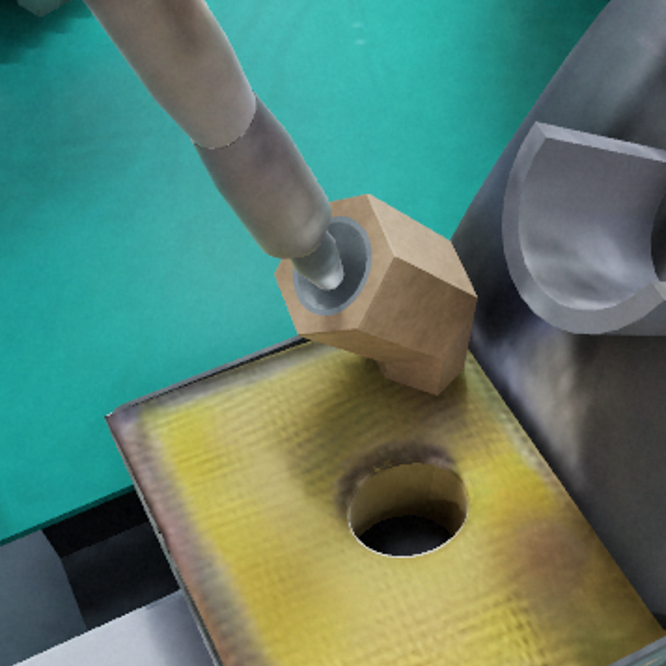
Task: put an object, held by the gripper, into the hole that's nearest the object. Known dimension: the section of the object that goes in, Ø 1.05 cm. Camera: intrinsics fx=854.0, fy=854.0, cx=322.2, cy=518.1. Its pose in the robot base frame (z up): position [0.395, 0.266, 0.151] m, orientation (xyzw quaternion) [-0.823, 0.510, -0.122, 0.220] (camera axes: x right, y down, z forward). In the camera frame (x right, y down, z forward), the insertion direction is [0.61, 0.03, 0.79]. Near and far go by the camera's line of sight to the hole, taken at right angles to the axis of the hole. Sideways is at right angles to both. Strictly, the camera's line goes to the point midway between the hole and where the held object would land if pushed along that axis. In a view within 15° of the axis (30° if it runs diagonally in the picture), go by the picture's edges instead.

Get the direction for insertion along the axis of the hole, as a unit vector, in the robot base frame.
[0.59, -0.37, -0.72]
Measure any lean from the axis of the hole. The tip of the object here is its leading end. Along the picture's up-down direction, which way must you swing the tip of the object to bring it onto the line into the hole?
Upward
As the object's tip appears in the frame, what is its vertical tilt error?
Tip tilted down
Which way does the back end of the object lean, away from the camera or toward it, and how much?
Toward the camera, 10 degrees.
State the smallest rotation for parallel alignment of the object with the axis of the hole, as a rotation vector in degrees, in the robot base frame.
[-13, -16, -2]
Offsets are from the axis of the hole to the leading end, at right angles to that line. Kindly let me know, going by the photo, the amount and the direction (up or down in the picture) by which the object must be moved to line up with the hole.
Up, 2 mm
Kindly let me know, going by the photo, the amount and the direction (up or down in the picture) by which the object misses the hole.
Down, 2 mm
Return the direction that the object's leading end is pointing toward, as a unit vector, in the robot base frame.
[0.36, -0.17, -0.92]
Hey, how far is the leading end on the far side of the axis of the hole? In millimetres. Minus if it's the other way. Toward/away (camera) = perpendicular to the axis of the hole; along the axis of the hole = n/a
-3
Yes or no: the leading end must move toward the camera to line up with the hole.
no
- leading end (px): [333, 283]
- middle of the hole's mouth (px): [331, 266]
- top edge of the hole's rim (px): [347, 223]
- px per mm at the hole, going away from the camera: 5.2
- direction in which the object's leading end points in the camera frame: [0.33, 0.23, 0.91]
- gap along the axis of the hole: 1 mm
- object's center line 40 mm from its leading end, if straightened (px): [109, 190]
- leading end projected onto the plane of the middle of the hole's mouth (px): [338, 284]
